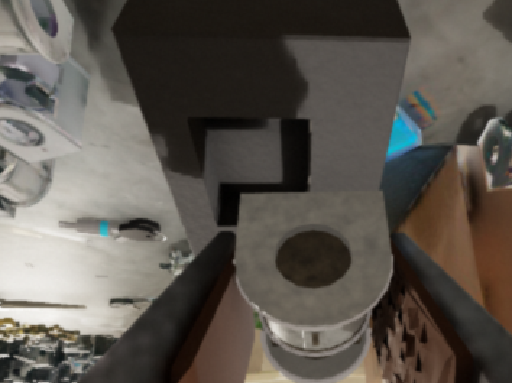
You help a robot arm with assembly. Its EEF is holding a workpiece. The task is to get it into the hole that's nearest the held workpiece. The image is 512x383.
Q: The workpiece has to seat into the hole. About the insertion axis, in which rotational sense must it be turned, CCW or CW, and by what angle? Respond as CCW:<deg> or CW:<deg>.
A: CW:2.7
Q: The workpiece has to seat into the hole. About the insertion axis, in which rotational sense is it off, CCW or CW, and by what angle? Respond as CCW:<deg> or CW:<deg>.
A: CCW:2.7
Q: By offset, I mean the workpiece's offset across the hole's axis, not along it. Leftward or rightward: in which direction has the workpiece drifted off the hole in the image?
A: Rightward
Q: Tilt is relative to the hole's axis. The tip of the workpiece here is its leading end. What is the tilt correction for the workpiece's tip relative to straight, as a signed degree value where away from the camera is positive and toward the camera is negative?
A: +5.1°
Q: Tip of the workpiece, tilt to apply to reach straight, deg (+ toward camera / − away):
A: -5.1°
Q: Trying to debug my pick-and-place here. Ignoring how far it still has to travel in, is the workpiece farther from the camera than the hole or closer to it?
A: Closer
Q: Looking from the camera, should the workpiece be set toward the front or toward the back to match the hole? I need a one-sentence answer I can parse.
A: It should be set toward the back.
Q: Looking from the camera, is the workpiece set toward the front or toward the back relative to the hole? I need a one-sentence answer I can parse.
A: It is set toward the front.
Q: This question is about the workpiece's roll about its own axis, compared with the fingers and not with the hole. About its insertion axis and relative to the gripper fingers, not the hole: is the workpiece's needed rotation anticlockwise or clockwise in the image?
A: clockwise
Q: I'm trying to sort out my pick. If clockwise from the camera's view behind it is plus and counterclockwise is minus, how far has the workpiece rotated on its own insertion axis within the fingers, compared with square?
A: -2.2°
